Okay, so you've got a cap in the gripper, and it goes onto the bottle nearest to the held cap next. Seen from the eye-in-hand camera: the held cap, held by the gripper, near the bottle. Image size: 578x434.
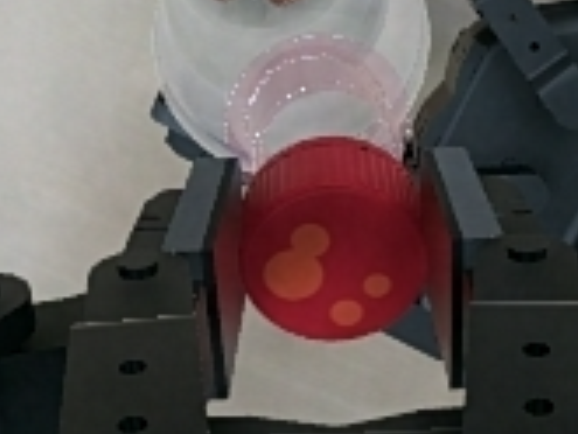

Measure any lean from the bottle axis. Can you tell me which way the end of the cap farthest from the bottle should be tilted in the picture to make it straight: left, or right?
Right

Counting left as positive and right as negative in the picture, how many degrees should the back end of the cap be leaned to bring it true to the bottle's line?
-7°

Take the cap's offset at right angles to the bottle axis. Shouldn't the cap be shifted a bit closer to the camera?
Yes

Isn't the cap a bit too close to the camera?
No

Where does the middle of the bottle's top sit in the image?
(327, 155)

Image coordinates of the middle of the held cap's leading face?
(331, 216)

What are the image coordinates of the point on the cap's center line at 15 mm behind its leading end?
(335, 266)

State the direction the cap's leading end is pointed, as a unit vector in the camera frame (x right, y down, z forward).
[-0.05, -0.40, 0.91]

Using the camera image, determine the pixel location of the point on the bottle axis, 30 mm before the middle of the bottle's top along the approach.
(357, 234)

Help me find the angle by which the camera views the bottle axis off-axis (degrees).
22 degrees

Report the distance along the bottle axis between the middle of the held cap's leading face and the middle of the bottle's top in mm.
3 mm

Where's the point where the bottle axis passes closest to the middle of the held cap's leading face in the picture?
(330, 162)
